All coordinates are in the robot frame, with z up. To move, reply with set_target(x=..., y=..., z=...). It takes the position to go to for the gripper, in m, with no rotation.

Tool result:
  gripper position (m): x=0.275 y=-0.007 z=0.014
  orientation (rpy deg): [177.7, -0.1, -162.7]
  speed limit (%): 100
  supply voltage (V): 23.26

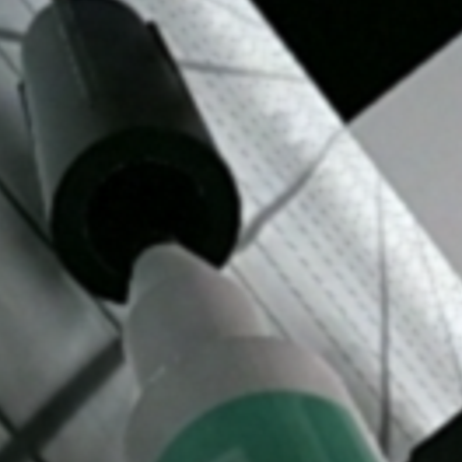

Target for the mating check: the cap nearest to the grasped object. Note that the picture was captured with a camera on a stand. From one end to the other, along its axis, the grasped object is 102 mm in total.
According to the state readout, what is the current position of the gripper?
x=0.275 y=-0.007 z=0.014
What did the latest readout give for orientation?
[177.7, -0.1, -162.7]
